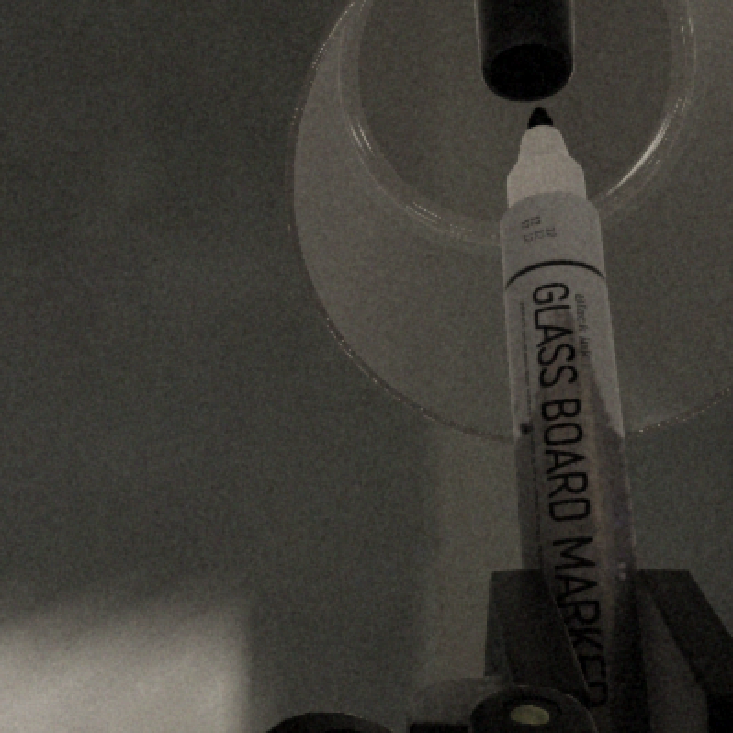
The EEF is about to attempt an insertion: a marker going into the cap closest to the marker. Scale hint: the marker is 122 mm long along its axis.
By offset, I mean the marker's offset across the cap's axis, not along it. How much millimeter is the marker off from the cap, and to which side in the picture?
1.5 mm to the right

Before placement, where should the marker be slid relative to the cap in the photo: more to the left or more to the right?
It should be slid more to the left.
